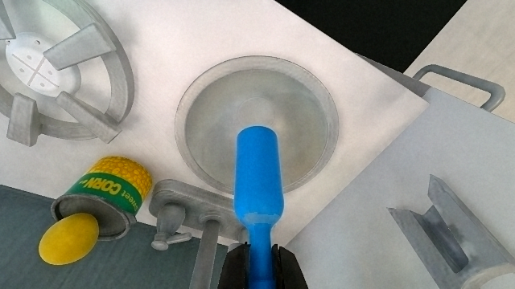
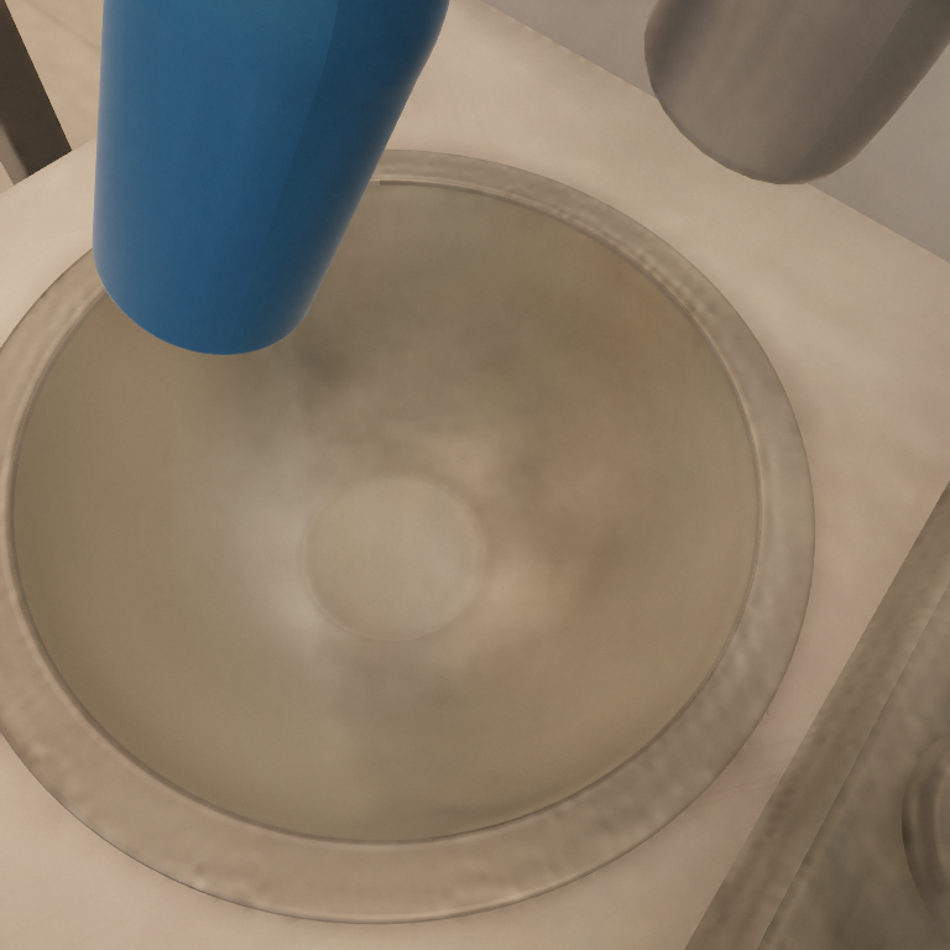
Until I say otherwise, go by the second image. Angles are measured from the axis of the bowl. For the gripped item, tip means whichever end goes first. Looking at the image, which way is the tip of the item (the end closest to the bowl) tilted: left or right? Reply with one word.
left

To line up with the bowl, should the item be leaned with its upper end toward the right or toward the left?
Its upper end should be leaned toward the left.

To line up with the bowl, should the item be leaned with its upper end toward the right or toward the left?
Its upper end should be leaned toward the left.

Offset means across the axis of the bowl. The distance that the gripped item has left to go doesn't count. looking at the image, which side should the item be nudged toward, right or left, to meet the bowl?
right

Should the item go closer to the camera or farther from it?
Closer

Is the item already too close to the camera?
No

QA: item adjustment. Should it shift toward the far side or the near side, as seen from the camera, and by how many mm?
Near side, 11.5 mm

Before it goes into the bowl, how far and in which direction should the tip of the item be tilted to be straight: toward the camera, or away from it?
8° toward the camera

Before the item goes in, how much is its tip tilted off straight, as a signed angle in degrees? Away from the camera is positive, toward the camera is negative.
+8°

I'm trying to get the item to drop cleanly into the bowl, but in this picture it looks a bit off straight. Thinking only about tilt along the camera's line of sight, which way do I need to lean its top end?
Away from the camera
